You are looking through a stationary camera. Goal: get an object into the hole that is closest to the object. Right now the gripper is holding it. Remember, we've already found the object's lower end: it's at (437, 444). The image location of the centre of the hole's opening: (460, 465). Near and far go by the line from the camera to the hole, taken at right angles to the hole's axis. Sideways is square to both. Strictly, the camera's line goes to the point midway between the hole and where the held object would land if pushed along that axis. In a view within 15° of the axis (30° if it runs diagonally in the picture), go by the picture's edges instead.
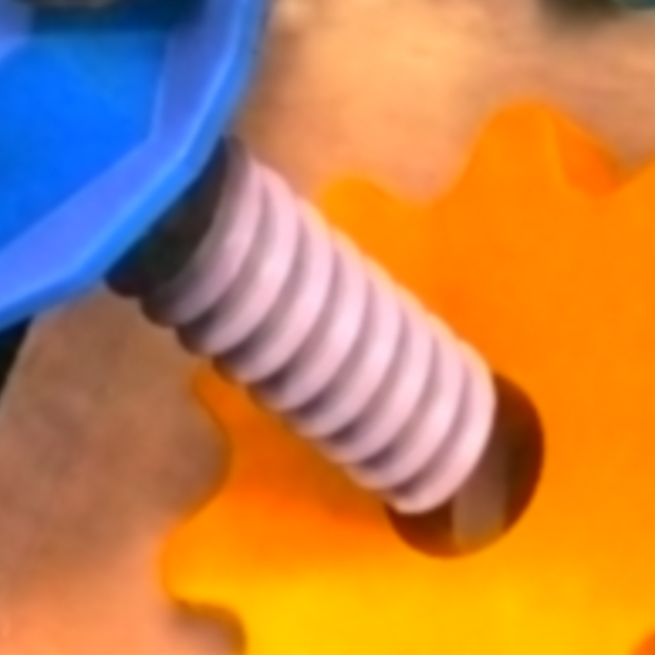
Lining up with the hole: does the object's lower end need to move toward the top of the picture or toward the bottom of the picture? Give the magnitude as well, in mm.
Down, 0.6 mm
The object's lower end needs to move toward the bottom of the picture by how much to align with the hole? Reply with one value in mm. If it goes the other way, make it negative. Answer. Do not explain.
0.6
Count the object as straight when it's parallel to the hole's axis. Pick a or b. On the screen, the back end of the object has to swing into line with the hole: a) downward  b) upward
a
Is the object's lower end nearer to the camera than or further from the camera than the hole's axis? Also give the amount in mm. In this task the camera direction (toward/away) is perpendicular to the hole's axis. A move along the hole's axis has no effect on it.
Nearer, 0.3 mm
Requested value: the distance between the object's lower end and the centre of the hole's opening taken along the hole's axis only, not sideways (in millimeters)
3.7 mm
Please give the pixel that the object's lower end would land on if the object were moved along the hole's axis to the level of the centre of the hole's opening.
(467, 459)
